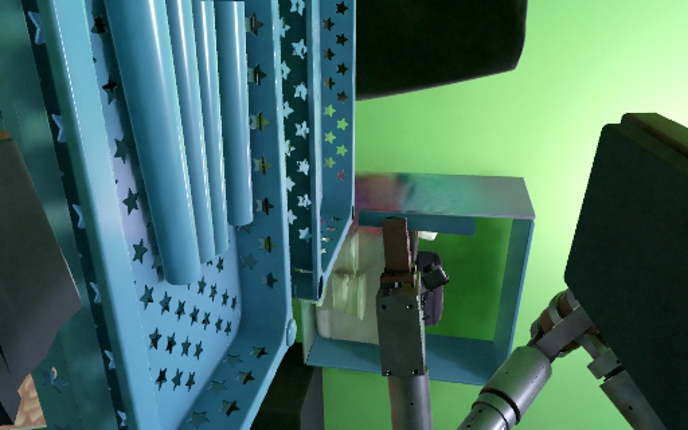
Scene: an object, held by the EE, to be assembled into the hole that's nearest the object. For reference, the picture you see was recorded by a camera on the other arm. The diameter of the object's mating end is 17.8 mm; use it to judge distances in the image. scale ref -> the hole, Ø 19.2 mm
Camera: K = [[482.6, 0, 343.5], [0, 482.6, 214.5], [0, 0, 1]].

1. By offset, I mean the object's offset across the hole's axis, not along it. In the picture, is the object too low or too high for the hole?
It's too low in the picture.
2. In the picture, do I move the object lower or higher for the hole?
Move it higher in the picture.
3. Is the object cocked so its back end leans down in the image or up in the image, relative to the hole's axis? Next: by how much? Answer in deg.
0 deg
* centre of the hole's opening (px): (352, 212)
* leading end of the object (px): (358, 218)
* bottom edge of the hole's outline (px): (352, 221)
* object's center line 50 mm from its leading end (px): (401, 221)
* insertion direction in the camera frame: [-0.98, -0.07, 0.16]
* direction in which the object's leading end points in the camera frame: [-0.99, -0.07, 0.15]
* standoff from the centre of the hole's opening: 4.8 mm
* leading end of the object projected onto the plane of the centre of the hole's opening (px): (354, 217)
